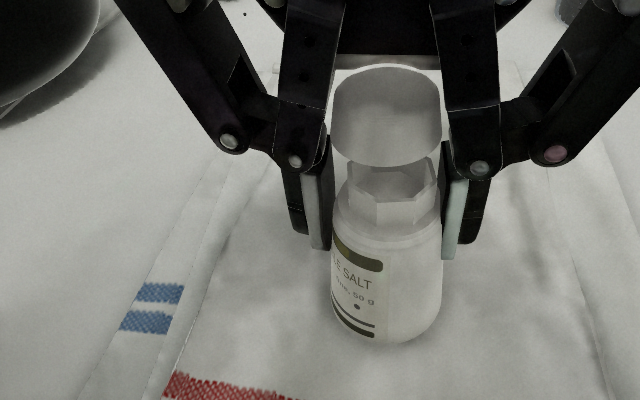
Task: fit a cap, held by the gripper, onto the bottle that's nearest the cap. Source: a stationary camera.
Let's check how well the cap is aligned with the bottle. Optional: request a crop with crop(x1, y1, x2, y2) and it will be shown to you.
crop(270, 90, 460, 280)
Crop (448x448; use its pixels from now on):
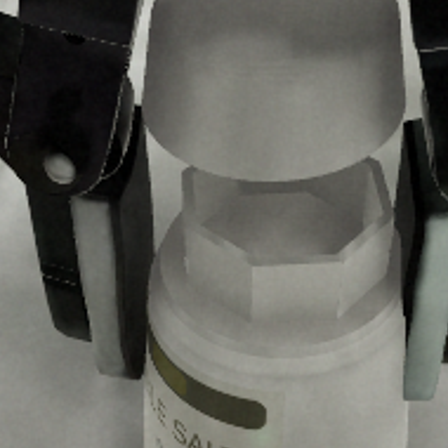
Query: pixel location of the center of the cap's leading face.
(272, 95)
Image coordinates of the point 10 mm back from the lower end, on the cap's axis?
(274, 26)
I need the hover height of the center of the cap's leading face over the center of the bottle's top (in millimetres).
11.4 mm
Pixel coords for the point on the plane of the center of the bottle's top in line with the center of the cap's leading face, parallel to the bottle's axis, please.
(268, 166)
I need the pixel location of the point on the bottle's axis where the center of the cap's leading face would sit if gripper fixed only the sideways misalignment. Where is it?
(289, 122)
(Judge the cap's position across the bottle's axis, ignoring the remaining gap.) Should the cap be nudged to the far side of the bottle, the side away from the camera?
No
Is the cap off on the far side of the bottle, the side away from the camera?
Yes
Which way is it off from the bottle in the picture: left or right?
Left
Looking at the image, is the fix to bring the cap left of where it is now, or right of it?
The fix is to bring it right.
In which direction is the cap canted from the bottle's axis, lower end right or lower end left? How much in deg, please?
right, 1 deg
